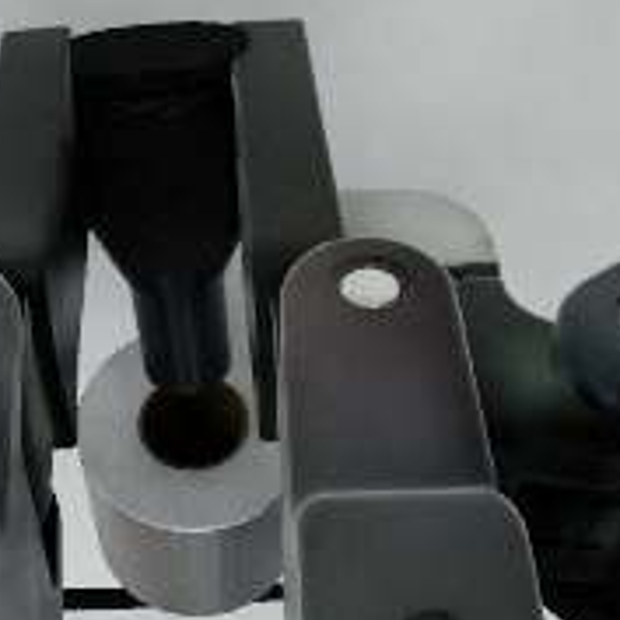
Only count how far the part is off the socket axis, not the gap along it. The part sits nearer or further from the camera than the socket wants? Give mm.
Further, 2.5 mm.
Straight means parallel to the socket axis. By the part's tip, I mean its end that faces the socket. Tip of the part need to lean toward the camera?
No
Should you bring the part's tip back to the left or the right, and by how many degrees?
The left, 3°
